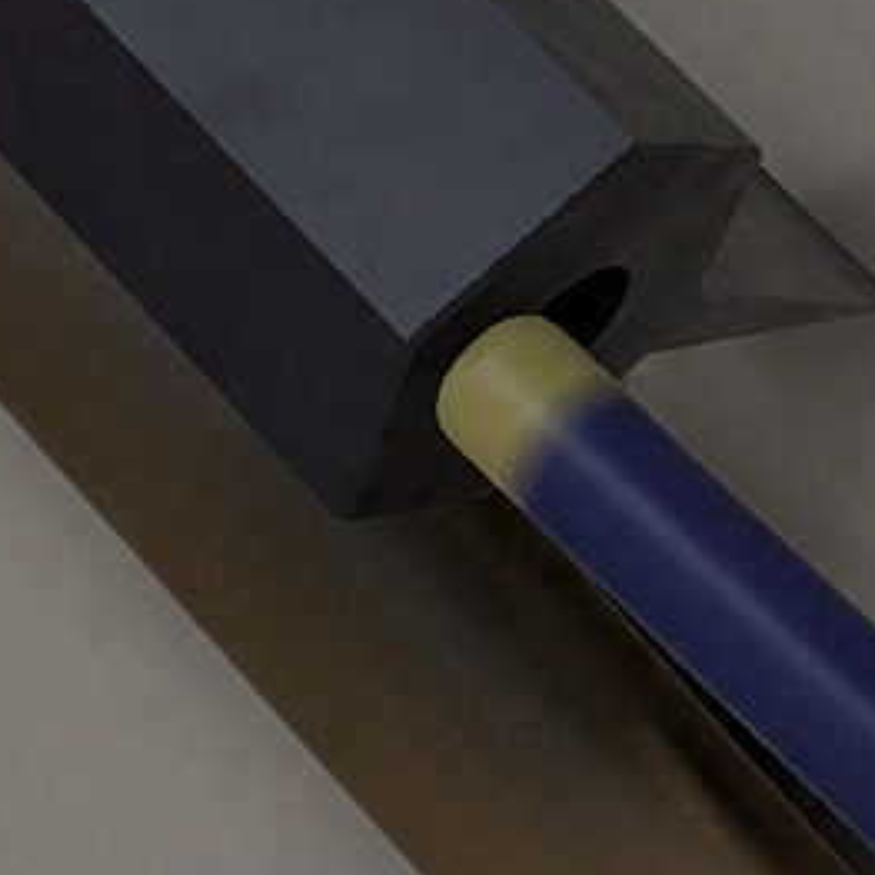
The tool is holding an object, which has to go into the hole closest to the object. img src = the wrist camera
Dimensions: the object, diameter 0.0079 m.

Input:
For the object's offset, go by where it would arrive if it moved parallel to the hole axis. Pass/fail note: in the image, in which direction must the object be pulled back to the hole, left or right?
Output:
Right
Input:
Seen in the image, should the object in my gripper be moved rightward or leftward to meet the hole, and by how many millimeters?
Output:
Rightward, 3.9 mm
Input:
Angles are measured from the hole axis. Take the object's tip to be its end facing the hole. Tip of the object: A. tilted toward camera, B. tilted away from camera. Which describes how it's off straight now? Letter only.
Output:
B
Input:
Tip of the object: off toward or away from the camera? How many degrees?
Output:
Away, 5°
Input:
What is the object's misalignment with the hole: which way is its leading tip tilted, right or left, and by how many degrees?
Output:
Left, 3 degrees
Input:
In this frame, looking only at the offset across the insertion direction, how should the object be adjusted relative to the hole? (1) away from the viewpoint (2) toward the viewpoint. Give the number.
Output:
1
